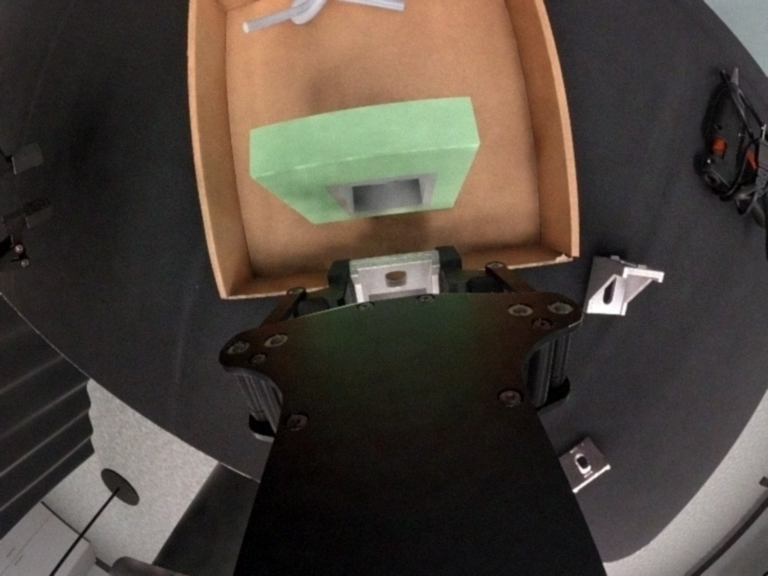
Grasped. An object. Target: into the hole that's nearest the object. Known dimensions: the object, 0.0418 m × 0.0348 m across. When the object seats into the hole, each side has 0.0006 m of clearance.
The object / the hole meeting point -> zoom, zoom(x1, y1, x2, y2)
zoom(280, 130, 470, 320)
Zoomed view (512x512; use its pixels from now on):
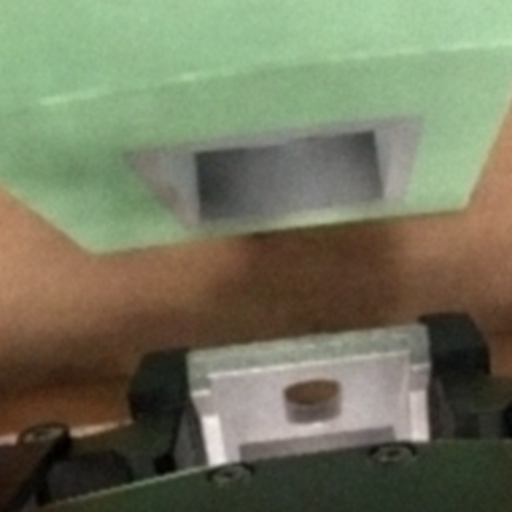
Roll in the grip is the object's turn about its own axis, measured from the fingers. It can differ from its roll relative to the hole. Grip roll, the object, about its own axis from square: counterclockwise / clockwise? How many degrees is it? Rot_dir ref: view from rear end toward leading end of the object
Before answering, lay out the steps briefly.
Across its leading end, its midline runs from x=285, y=376 to x=332, y=371
Square in the fingers, that would run from x=285, y=377 to x=332, y=371
So it's rolled about 1° clockwise
=> 1° clockwise
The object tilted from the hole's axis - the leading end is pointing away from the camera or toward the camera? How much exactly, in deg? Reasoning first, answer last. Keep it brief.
If it were straight, the object would be seen about 85° from end-on
It's seen about 70° from end-on
Its rear end leans 85 - 70 = 15° toward the camera, so its leading end points away from the camera
=> 15° away
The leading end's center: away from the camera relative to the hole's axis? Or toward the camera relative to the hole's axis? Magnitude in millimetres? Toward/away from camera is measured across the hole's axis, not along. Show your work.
Leading end at x=309, y=374, hole at x=284, y=181
Gap along the axis ≈ 32.9 mm
Pushed straight in, it lands at x=287, y=181
Its miss has a component of 0.7 px away from the camera
Scale that way ≈ 1.68 px/mm
Offset = 0.7 / 1.68 = 0.4 mm
=> 0.4 mm away
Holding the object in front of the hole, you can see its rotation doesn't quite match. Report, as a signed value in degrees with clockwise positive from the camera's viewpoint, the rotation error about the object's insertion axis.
+2 degrees
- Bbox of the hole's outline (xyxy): [153, 127, 395, 224]
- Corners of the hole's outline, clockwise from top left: x=153, y=157, x=395, y=127, x=386, y=201, x=200, y=224
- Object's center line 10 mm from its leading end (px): x=316, y=432
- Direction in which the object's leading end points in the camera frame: [-0.11, -0.95, 0.30]
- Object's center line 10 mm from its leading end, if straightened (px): x=315, y=434
